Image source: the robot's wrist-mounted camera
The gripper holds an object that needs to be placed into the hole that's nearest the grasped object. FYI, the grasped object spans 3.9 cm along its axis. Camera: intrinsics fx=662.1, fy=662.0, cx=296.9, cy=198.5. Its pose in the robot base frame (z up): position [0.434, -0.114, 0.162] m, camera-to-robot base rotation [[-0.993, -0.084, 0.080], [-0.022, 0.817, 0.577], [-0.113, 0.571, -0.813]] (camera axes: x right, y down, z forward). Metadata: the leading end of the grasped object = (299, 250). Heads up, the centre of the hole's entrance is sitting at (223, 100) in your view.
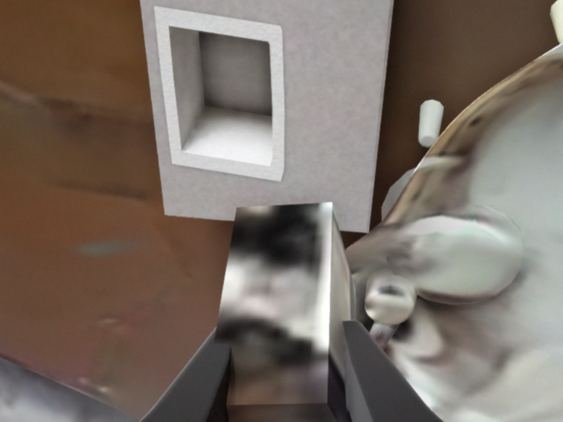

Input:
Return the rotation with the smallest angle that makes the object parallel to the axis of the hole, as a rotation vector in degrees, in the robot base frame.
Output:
[11, 4, 0]
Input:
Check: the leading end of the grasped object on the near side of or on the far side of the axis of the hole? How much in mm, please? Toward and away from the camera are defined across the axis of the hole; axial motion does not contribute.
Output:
11.0 mm to the far side
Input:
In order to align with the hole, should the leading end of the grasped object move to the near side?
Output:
Yes
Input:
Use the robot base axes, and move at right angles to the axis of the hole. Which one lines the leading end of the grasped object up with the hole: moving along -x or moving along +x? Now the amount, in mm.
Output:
20.4 mm +x
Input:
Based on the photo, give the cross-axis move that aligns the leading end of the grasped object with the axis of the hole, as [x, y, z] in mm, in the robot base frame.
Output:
[20.4, -16.6, 0.0]
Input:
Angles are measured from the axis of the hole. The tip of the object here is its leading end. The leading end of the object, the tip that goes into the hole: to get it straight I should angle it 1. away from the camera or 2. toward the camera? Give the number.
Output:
1
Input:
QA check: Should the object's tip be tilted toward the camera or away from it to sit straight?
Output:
The tip should be tilted 9° away from the camera.
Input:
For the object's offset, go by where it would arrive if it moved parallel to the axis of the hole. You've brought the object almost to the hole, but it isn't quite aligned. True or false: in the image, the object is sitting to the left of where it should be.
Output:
False
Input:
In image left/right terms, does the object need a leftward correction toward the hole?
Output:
Yes
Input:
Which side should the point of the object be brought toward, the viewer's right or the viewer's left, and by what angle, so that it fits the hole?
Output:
The viewer's right, 7°
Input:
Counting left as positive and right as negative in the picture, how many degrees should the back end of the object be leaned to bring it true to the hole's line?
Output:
7°
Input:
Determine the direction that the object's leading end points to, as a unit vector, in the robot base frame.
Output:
[0.08, -0.19, -0.98]
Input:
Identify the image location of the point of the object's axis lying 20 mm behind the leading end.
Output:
(295, 339)
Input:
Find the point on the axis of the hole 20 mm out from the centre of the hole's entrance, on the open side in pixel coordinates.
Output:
(202, 146)
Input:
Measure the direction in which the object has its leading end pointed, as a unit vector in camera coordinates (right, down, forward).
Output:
[0.04, -0.72, 0.69]
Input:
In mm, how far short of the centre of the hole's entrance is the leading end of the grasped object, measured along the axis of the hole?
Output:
28.9 mm
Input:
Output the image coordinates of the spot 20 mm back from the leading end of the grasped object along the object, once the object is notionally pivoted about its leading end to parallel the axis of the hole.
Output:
(286, 324)
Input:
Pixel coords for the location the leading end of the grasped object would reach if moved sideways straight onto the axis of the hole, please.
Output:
(191, 171)
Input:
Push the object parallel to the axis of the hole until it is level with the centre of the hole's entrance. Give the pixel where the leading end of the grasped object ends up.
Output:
(313, 171)
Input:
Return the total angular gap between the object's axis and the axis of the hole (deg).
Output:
12
